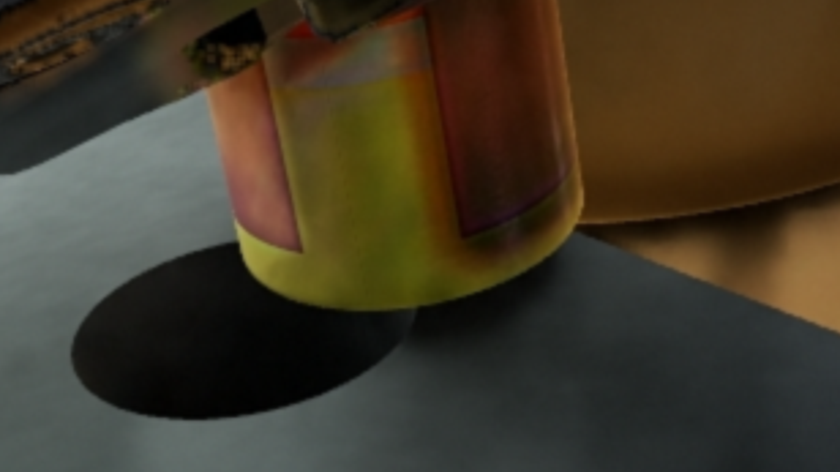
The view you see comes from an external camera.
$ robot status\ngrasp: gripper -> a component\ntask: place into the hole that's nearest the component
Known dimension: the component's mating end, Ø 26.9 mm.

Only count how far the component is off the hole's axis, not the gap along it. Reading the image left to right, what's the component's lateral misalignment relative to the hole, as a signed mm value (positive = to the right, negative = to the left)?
+14.4 mm
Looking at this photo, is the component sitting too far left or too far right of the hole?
It's sitting too far right.
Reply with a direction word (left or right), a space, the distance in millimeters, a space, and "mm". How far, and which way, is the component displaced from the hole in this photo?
right 14.4 mm
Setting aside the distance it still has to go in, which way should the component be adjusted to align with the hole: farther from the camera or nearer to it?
Nearer
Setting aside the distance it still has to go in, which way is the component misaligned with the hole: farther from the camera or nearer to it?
Farther
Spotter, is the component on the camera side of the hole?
No
